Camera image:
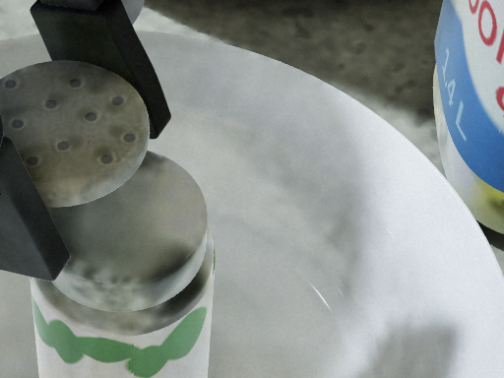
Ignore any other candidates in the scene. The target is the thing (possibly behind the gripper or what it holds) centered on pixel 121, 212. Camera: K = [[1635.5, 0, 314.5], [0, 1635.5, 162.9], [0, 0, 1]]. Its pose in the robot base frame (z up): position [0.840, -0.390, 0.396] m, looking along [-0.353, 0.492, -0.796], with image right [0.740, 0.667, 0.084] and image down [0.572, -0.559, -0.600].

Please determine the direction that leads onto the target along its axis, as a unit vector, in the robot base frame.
[0.00, 0.00, -1.00]
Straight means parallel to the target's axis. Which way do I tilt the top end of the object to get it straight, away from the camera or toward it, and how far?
Toward the camera, 2.5 degrees
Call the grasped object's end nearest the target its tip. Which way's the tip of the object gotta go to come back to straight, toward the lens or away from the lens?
Away
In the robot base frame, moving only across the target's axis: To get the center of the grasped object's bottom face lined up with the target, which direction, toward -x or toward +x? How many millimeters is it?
5.1 mm +x
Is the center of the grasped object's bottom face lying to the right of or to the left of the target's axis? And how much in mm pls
13.3 mm left
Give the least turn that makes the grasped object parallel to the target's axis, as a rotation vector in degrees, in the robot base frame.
[0, 3, 0]
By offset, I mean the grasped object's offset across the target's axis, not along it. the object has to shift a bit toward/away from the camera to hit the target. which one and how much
away, 4.8 mm
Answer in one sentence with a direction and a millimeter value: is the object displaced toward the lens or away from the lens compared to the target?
It is displaced 4.8 mm toward the lens.
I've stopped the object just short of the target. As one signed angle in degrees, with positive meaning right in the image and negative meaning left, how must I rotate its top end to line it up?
2.0°
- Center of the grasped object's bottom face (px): (60, 139)
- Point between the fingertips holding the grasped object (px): (79, 193)
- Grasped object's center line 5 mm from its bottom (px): (58, 124)
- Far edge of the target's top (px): (118, 144)
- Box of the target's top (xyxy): [35, 145, 207, 284]
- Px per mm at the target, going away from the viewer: 3.4
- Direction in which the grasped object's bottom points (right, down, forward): [-0.04, 0.63, 0.77]
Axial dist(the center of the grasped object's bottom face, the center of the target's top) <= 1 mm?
No
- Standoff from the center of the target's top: 35.8 mm
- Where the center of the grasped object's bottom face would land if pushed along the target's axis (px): (66, 231)
